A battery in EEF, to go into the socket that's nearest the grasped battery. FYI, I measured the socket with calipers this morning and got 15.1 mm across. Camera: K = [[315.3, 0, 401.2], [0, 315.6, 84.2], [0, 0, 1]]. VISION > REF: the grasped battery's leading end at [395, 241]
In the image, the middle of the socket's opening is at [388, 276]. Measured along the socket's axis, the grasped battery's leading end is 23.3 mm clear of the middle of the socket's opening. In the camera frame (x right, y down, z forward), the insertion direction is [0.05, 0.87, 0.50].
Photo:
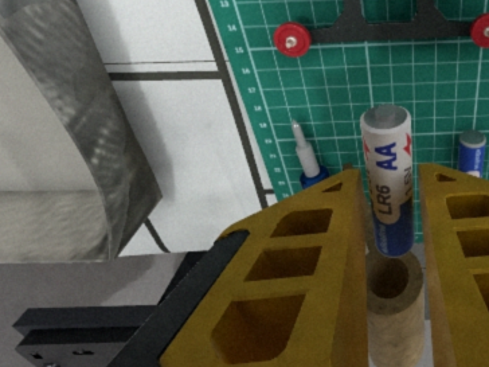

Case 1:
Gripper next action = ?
Shift the battery 3 mm to the left and 2 mm further from the camera. Then guide it straight in.
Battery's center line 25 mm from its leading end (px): [390, 185]
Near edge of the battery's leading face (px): [397, 259]
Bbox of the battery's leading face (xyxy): [375, 224, 414, 260]
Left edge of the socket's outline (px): [367, 279]
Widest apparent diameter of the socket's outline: 43 px
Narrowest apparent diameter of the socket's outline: 40 px
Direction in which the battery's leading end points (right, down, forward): [0.04, 0.87, 0.48]
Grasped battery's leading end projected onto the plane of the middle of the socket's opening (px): [398, 280]
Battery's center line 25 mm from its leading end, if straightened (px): [389, 187]
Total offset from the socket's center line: 4 mm
